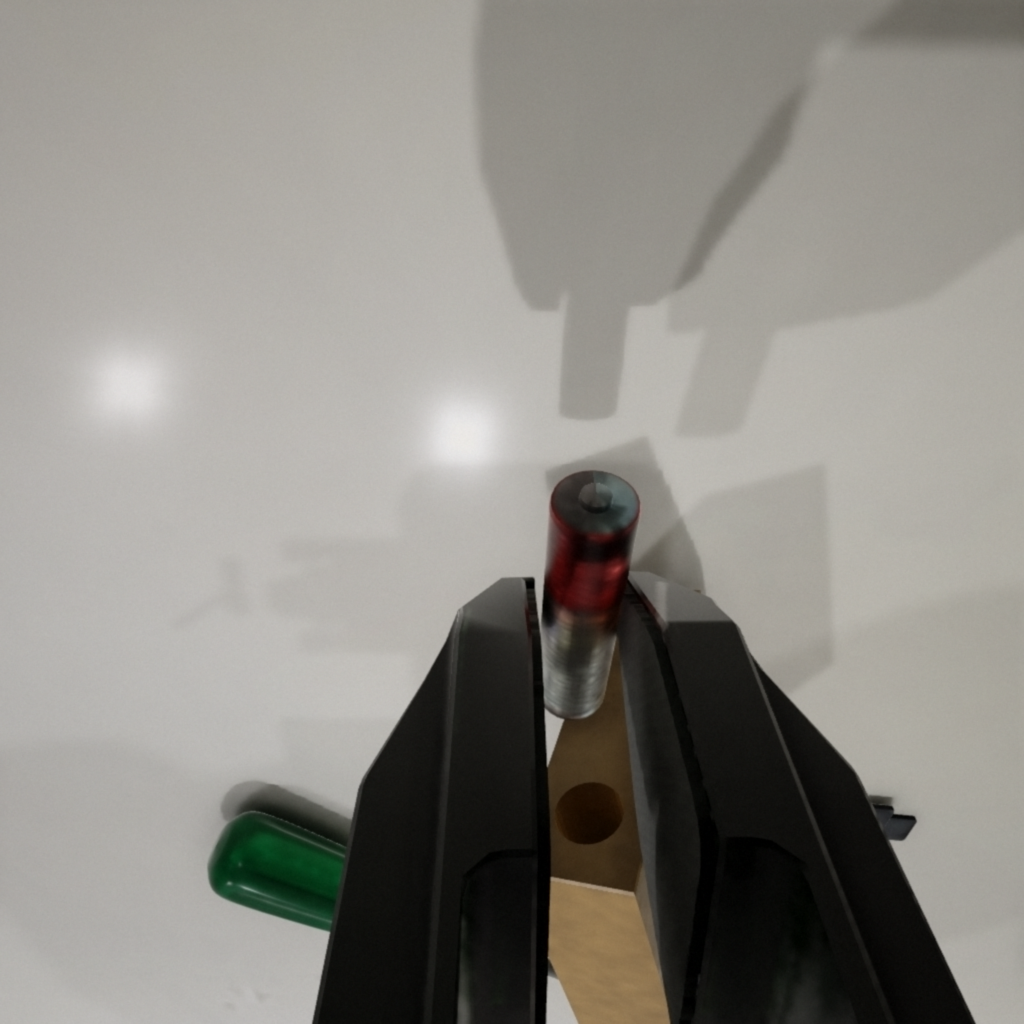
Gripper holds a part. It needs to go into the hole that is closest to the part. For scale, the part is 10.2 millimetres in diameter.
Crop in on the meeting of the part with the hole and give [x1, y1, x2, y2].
[260, 480, 770, 990]
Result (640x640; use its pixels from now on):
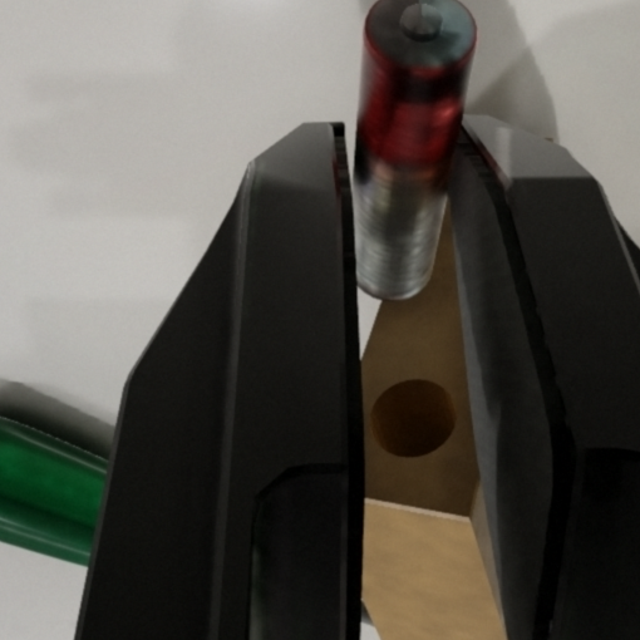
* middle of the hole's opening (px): (412, 417)
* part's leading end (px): (389, 265)
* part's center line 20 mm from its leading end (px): (401, 173)
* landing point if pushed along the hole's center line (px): (417, 358)
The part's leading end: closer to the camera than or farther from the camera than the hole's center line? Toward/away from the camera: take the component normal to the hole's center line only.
farther
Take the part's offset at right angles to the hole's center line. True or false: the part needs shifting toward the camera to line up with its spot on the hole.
True
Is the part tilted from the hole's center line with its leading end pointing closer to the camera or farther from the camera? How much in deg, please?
17° farther
